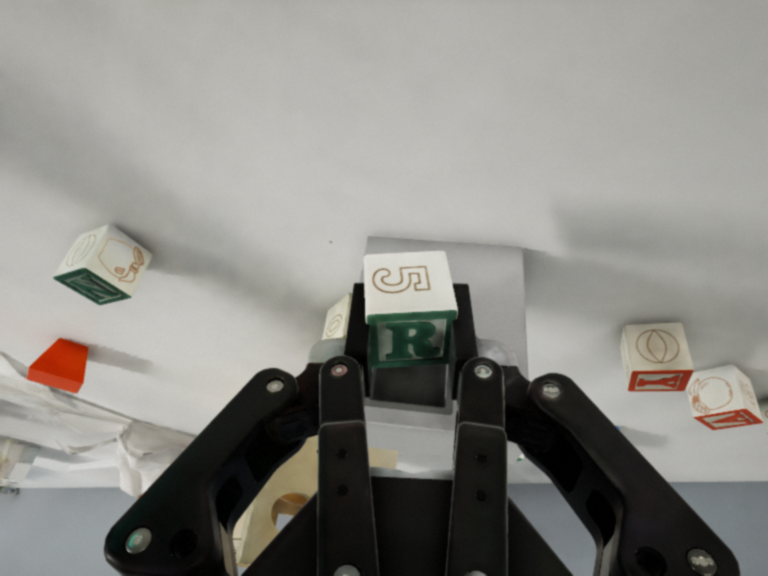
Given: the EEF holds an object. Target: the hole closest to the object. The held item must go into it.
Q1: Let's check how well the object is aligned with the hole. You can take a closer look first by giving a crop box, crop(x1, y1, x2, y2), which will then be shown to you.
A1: crop(290, 280, 480, 470)
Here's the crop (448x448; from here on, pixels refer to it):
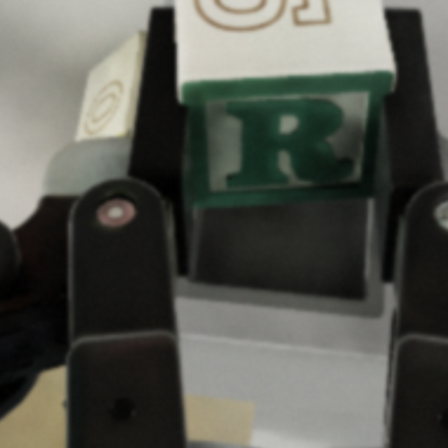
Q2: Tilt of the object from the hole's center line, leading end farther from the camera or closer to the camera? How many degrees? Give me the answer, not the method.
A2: closer, 12°
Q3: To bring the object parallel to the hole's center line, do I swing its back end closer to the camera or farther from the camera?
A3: closer
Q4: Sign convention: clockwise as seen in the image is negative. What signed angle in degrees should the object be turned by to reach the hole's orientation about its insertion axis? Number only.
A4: -10
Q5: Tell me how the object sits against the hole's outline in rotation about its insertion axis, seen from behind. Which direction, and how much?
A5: Counterclockwise, 10 degrees
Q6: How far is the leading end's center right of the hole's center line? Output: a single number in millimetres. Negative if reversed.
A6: -1.5
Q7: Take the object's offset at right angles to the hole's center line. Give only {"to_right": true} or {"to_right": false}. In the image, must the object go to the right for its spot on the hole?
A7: {"to_right": true}
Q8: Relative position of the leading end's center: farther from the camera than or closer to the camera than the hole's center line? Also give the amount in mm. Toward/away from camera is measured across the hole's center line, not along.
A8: farther, 4.9 mm
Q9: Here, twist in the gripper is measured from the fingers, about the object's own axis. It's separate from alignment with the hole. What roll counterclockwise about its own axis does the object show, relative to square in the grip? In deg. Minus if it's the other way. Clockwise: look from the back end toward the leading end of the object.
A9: 5
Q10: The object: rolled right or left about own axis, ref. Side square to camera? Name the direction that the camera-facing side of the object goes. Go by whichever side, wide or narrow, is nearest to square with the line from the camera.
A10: right
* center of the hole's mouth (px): (283, 207)
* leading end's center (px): (276, 131)
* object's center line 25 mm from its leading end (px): (277, 24)
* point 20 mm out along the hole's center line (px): (284, 157)
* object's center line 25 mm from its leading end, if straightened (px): (276, 51)
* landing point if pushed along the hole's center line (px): (275, 182)
